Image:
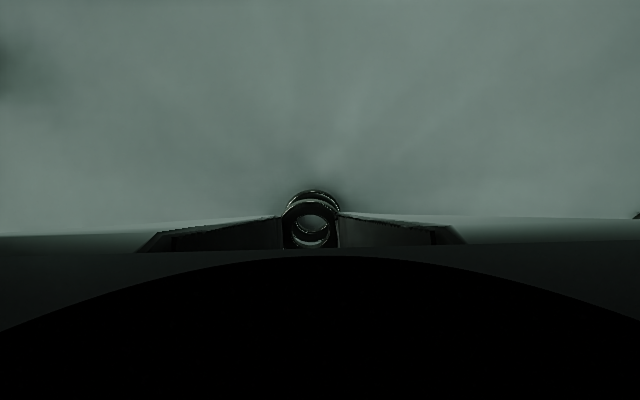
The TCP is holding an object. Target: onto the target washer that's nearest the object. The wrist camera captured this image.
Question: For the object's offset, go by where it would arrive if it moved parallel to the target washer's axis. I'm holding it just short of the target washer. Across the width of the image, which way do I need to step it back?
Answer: To the right.

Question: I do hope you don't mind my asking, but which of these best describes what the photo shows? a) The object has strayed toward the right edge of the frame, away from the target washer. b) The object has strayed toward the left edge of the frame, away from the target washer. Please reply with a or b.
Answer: b

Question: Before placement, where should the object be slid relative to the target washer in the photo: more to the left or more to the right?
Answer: It should be slid more to the right.

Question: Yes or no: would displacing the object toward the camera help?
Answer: No

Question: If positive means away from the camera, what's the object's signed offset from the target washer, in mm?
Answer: -3.7 mm
